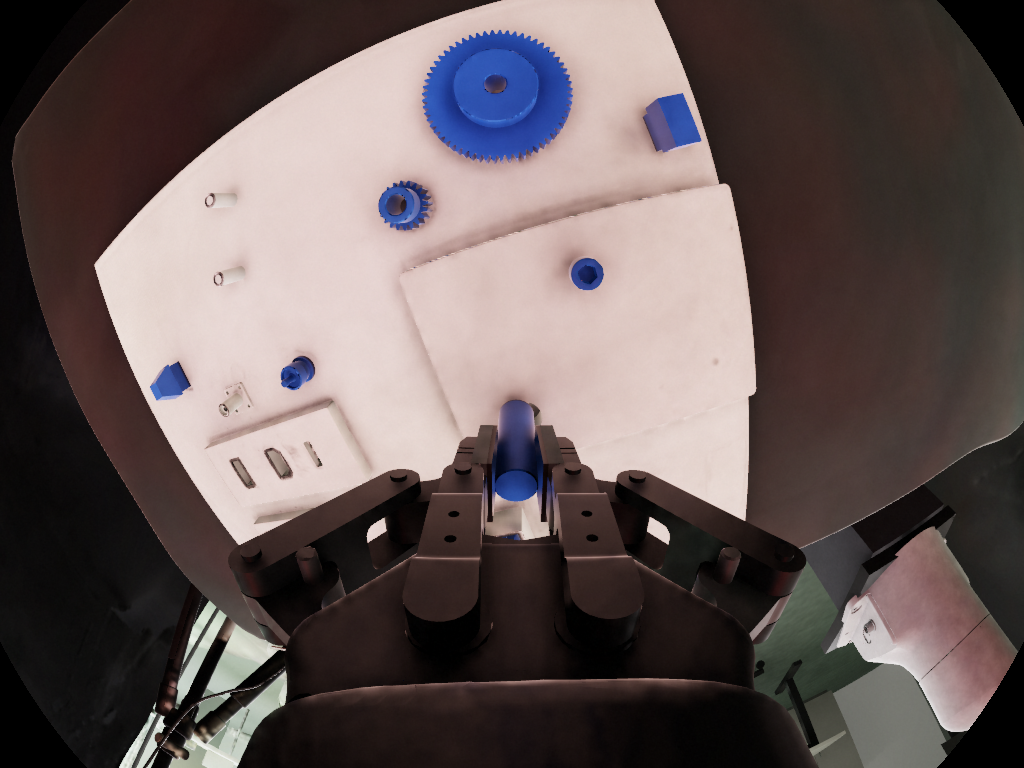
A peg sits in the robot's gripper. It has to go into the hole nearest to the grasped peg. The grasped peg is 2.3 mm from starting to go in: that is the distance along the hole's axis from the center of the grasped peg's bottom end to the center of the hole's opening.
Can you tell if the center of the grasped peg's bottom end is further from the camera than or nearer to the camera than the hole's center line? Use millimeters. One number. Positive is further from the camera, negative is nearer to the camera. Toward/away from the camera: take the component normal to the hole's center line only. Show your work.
Leading end at (516, 414), hole at (524, 418)
Gap along the axis ≈ 2.3 mm
Pushed straight in, it lands at (516, 411)
Its miss has a component of 6.8 px nearer to the camera
Scale that way ≈ 1.9 px/mm
Offset = 6.8 / 1.9 = 3.6 mm
So: -3.6
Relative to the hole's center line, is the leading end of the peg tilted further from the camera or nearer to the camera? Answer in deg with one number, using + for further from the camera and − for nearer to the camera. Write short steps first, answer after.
Leading end at (516, 414)
30 mm back along its center line: (516, 453)
If it were straight, that would be at (515, 449)
The difference has a component of 4.4 px further from the camera
At about 2.12 px/mm, that's 4.4 / 2.12 = 2.1 mm
Its back end leans asin(2.1 / 30) = 4° that way, so its leading end points nearer to the camera
So: -4
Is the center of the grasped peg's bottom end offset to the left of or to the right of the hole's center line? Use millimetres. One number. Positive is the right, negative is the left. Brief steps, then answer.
Leading end at (516, 414), hole at (524, 418)
Gap along the axis ≈ 2.3 mm
Pushed straight in, it lands at (516, 411)
Its miss has a component of 7.8 px to the left
Scale that way ≈ 2.15 px/mm
Offset = 7.8 / 2.15 = 3.6 mm
So: -3.6
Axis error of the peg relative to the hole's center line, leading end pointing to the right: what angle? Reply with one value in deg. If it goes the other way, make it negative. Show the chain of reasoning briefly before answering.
Leading end at (516, 414)
30 mm back along its center line: (516, 453)
If it were straight, that would be at (515, 449)
The difference has a component of 0.5 px to the right
At about 2.54 px/mm, that's 0.5 / 2.54 = 0.2 mm
Its back end leans asin(0.2 / 30) = 0° that way
So: 0
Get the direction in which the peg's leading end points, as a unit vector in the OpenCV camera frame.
[0.01, -0.46, 0.89]
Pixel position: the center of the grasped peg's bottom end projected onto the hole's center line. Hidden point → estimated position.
(524, 421)
